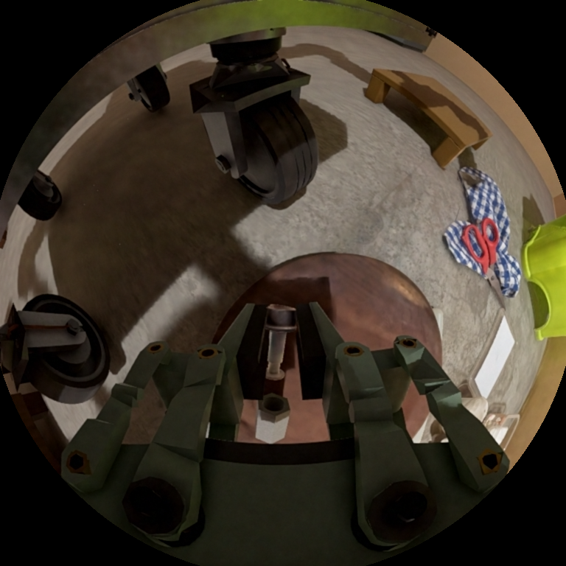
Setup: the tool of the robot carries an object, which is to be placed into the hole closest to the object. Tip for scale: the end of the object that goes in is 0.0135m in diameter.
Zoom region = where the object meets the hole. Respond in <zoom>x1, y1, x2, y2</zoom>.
<zoom>170, 300, 320, 450</zoom>
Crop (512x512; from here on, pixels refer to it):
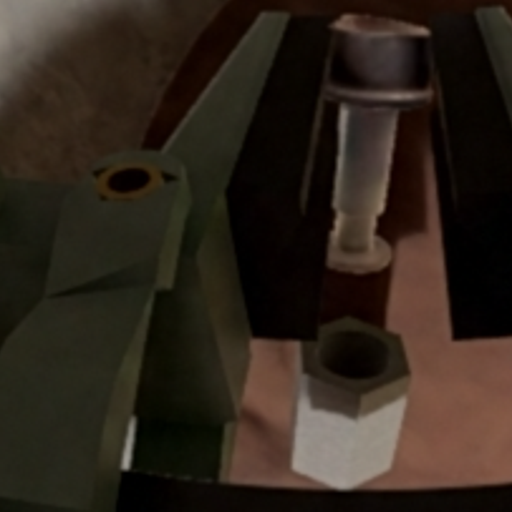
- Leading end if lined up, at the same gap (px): (371, 245)
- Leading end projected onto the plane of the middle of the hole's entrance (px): (336, 366)
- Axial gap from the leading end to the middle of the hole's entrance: 28.0 mm
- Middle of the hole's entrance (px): (354, 354)
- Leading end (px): (351, 256)

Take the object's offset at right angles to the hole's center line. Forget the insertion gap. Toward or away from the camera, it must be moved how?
Away from the camera
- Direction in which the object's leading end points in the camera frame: [-0.12, 0.99, 0.05]
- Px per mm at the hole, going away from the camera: 3.2

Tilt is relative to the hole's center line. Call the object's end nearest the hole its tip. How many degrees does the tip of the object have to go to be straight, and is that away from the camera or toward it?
6°, away from the camera

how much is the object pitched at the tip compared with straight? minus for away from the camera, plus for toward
+6°
